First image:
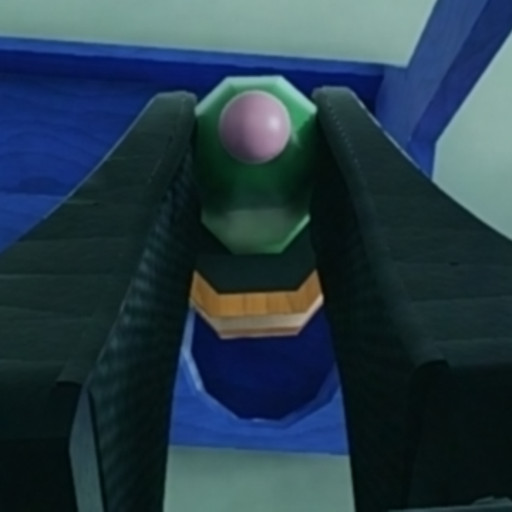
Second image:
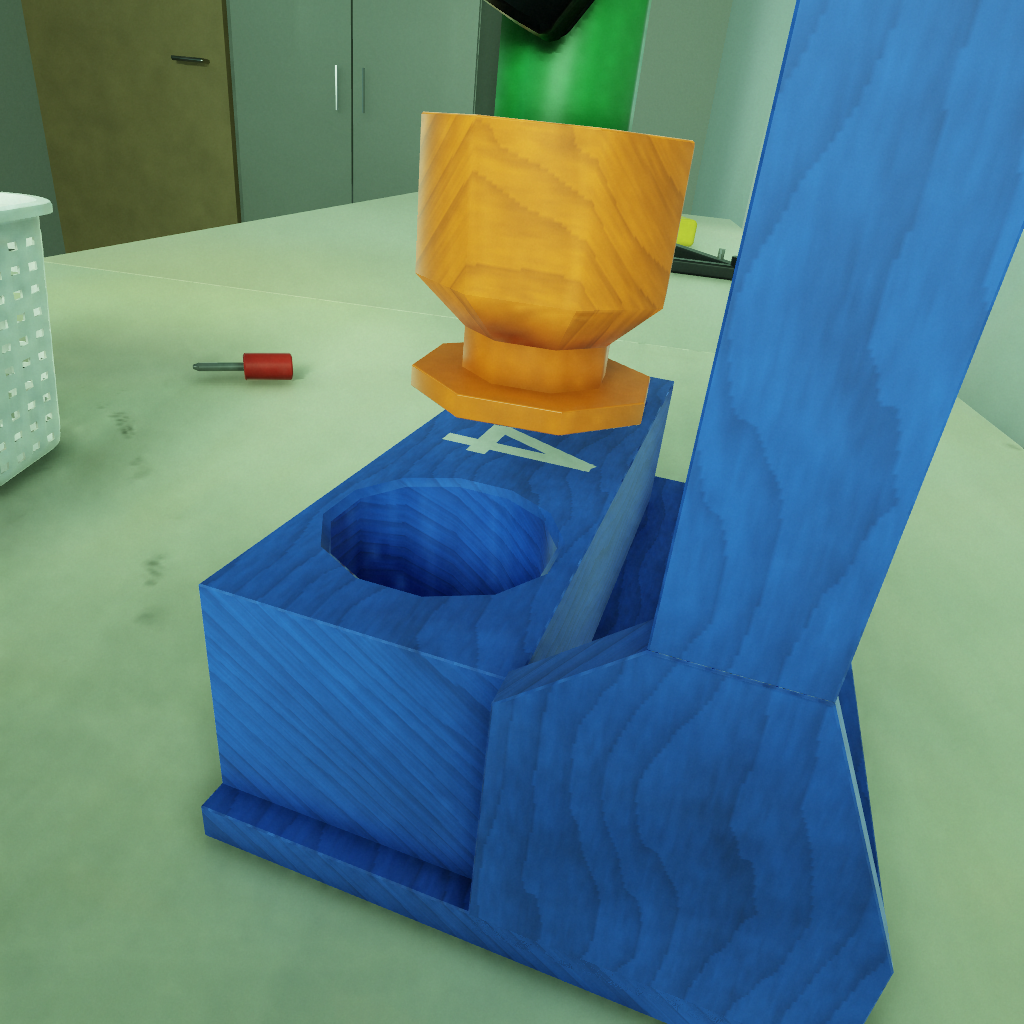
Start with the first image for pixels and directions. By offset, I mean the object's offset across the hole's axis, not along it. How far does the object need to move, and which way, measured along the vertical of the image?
14.1 mm toward the bottom

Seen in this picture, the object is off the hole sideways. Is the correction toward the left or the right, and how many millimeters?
Toward the right, 3.0 mm

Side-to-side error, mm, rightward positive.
-3.0 mm

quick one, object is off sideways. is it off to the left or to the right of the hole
to the left
